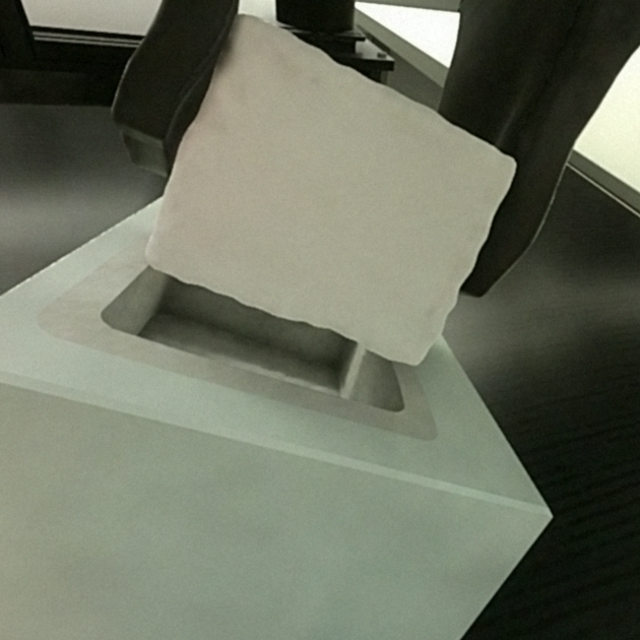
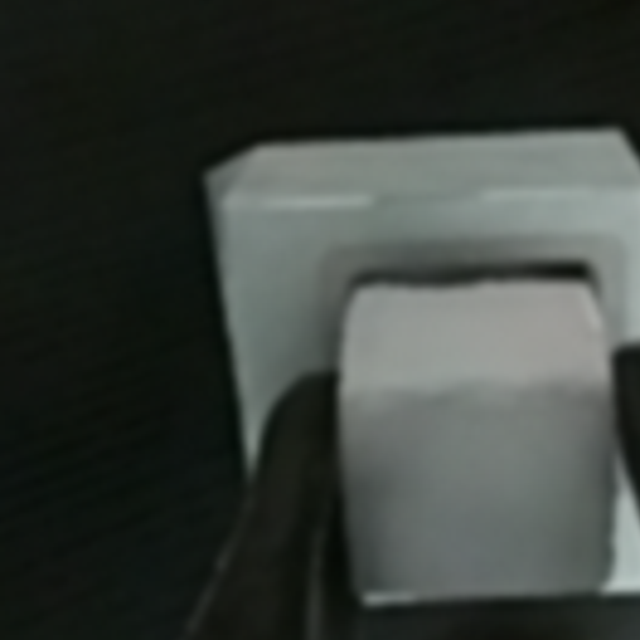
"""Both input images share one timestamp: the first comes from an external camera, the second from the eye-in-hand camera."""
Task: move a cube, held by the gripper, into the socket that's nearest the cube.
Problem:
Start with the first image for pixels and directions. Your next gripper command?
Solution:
Swing the cube's rear end 5° closer to the camera, pivoting on its leading end. Move the cube 1.0 mm left and 1.7 mm farther from the camera. Then push it straight in.
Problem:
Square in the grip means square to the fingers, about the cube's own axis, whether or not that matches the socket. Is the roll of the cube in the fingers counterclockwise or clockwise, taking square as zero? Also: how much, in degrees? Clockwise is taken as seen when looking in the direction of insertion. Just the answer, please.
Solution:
clockwise, 7°
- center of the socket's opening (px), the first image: [279, 309]
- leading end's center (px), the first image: [296, 287]
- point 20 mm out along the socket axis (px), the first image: [333, 186]
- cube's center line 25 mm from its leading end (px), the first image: [370, 121]
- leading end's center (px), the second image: [470, 383]
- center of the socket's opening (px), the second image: [475, 380]
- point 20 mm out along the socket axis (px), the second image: [479, 445]
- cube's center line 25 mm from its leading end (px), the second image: [474, 485]
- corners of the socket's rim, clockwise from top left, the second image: [342, 269], [599, 257], [601, 485], [359, 495]
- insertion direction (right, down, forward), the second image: [-0.01, -0.28, 0.96]
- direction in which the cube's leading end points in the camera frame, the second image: [-0.01, -0.35, 0.94]
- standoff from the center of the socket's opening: 4.9 mm
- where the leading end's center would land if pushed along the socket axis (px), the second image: [470, 368]
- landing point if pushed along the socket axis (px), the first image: [283, 316]
